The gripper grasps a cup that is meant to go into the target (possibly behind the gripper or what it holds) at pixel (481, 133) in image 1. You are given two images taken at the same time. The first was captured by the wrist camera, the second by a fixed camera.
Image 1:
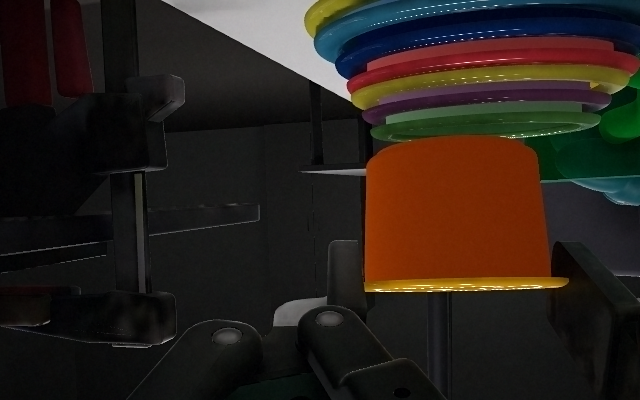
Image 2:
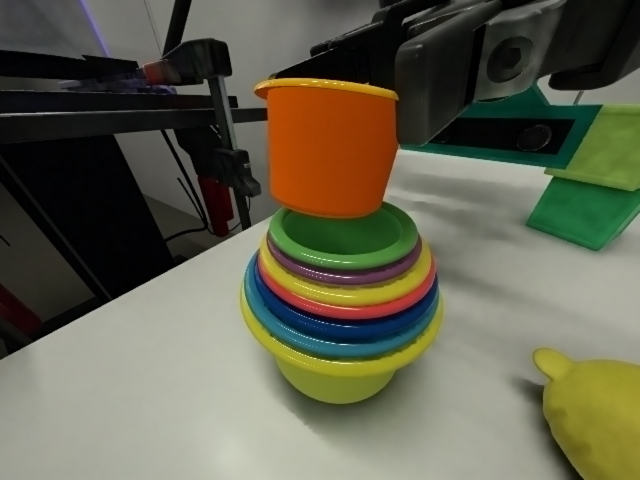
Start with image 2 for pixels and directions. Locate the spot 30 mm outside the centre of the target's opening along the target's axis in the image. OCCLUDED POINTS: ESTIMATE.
(346, 130)

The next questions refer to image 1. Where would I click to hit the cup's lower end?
(449, 153)

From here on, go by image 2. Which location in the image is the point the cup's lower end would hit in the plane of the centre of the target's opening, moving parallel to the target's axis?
(325, 212)

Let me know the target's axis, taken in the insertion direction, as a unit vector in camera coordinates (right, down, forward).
[0.00, 0.84, 0.54]

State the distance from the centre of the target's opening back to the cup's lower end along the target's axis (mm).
5 mm

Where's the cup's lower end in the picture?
(325, 201)

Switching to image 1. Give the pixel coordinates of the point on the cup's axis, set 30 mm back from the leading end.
(455, 273)

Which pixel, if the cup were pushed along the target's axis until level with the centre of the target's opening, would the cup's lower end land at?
(448, 135)

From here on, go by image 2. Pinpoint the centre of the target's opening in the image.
(341, 218)

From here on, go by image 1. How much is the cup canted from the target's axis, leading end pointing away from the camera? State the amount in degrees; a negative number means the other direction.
9

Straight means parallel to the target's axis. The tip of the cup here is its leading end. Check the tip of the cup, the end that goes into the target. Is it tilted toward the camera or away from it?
Away from it

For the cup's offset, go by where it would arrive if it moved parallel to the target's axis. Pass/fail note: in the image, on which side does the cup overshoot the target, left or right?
Left

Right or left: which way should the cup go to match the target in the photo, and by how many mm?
Right, 8 mm

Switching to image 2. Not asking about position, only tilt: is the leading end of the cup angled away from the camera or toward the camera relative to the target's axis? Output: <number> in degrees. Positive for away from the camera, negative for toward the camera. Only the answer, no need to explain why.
-7

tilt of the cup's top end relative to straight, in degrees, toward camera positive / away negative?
-7°
